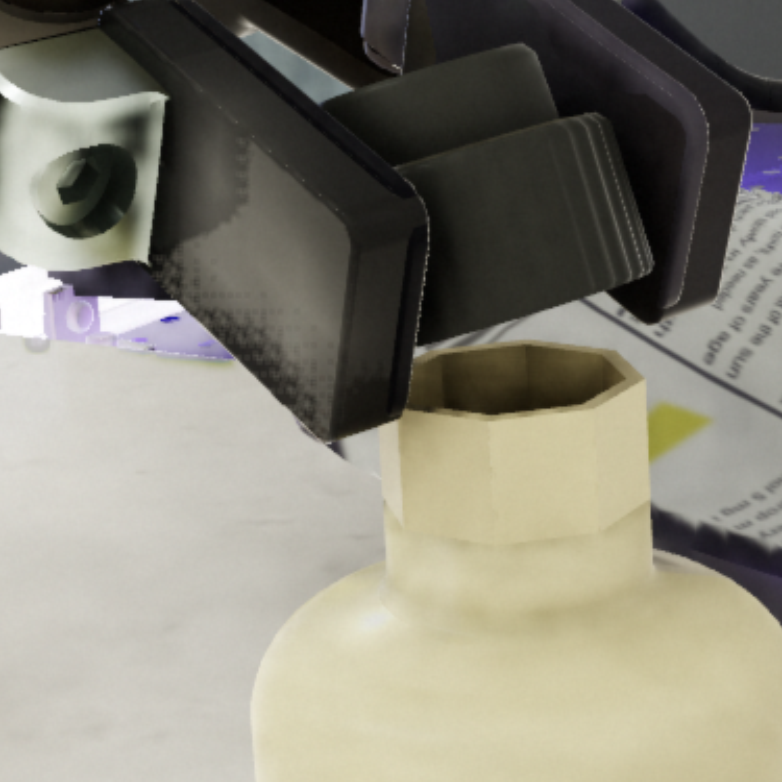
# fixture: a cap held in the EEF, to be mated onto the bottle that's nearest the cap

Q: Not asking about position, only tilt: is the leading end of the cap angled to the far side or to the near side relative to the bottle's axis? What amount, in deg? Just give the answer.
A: Near side, 13 degrees
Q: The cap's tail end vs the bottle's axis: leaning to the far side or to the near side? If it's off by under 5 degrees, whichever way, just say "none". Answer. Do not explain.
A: Far side
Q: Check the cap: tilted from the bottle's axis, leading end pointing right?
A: Yes
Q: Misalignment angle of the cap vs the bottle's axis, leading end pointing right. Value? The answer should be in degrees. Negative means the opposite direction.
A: +14
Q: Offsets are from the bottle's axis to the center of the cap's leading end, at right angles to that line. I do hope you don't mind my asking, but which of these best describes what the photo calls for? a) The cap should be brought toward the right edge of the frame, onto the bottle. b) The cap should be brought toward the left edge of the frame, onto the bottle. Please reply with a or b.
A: a
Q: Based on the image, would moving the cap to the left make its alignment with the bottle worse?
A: Yes
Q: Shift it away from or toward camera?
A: Away
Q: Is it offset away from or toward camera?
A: Toward
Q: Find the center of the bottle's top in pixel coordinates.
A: (508, 378)
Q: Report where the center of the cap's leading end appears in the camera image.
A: (493, 317)
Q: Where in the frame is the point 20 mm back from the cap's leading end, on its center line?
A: (422, 81)
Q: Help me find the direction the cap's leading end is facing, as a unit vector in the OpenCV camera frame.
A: [0.29, 0.96, -0.04]
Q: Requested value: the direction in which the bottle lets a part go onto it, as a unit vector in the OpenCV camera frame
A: [0.06, 0.98, 0.20]
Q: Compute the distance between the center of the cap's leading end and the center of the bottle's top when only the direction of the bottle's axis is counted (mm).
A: 6 mm
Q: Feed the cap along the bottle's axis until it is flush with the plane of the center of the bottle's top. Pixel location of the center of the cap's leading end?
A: (497, 384)
